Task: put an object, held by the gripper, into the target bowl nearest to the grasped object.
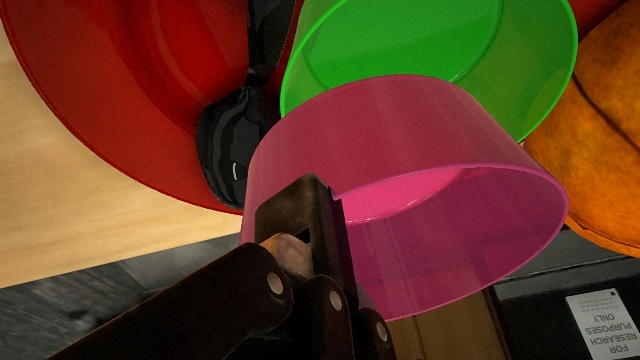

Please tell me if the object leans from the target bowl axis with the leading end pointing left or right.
left
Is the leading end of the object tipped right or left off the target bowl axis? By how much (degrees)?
left, 3°
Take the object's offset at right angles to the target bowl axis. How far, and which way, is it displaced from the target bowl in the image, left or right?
30.6 mm left
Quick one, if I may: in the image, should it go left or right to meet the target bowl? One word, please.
right
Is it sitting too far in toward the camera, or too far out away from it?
Too far out away from it
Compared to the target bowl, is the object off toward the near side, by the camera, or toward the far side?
Toward the far side, 6.1 mm.
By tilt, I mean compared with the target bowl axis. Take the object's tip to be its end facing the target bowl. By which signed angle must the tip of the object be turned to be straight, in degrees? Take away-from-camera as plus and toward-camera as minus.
+5°
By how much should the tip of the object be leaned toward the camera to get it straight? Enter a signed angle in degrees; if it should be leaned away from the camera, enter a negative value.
-5°
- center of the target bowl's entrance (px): (426, 97)
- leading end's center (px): (365, 158)
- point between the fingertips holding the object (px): (298, 199)
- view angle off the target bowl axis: 47°
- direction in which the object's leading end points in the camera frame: [-0.20, -0.81, 0.55]
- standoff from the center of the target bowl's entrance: 16.1 mm
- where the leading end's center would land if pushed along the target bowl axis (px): (358, 130)
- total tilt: 6°
